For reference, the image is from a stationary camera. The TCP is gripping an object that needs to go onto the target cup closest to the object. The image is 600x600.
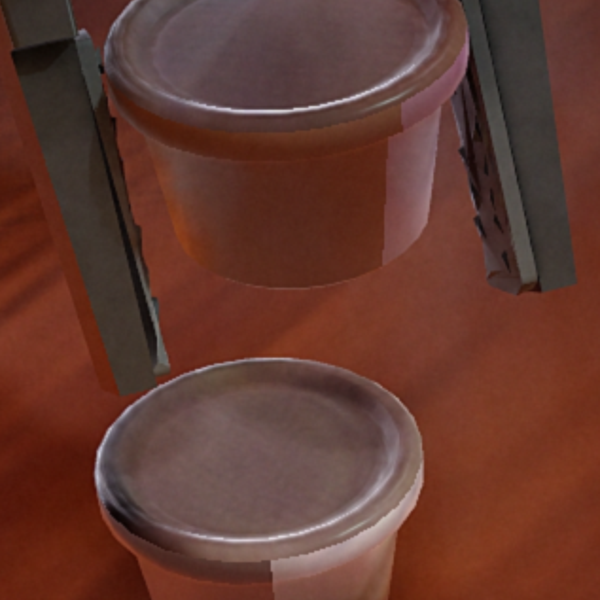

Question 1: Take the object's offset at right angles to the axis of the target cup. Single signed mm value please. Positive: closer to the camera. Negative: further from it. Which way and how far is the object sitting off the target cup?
-4
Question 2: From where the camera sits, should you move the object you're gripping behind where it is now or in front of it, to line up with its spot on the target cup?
In front
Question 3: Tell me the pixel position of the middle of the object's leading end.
(303, 221)
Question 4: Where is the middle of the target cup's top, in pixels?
(257, 449)
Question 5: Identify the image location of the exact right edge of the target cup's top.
(422, 434)
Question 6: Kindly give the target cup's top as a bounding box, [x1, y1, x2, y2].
[94, 353, 421, 555]
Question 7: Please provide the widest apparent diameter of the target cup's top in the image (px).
328 px
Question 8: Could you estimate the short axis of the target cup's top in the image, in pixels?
199 px
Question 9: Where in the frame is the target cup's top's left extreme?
(92, 465)
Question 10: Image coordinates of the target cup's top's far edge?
(250, 353)
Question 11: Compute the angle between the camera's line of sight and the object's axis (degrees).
57°
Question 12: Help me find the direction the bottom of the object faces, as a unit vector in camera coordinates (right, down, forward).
[0.08, 0.75, 0.66]
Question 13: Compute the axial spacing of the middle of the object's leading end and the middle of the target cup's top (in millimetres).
30 mm
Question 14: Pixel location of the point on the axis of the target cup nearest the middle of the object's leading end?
(236, 245)
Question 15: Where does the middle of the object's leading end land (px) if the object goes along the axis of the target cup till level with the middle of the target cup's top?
(320, 424)
